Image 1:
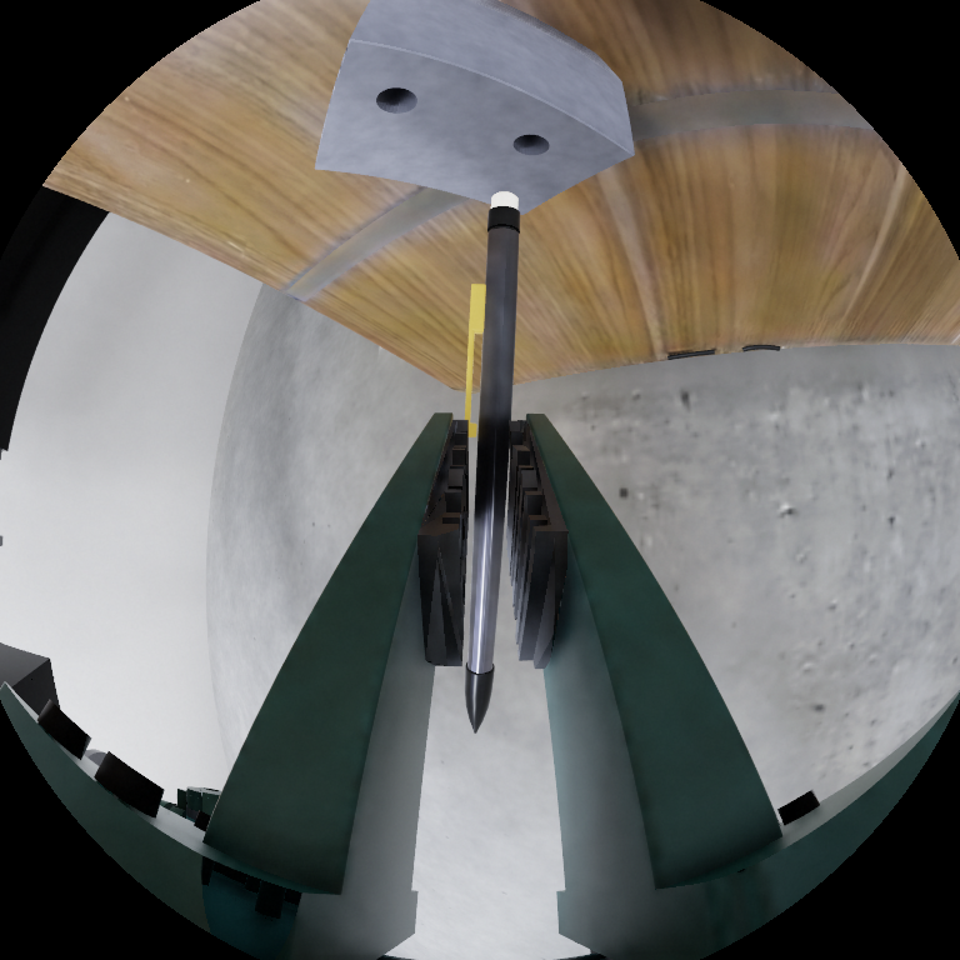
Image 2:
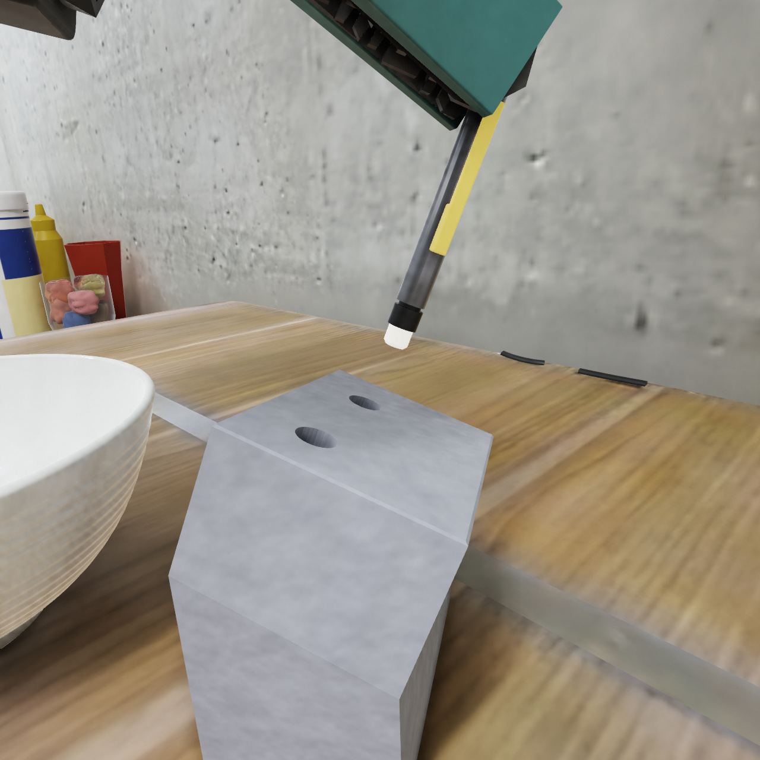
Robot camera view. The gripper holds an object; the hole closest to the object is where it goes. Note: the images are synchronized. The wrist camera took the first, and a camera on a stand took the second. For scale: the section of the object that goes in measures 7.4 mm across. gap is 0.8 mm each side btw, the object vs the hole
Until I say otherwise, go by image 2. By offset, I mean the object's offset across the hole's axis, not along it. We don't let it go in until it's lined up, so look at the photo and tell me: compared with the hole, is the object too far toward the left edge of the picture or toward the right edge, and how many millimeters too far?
Toward the right edge, 2 mm
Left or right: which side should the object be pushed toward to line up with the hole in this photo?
left
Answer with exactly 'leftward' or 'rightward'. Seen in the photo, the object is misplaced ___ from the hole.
rightward
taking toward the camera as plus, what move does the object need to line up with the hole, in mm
-6 mm
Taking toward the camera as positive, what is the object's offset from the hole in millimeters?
6 mm
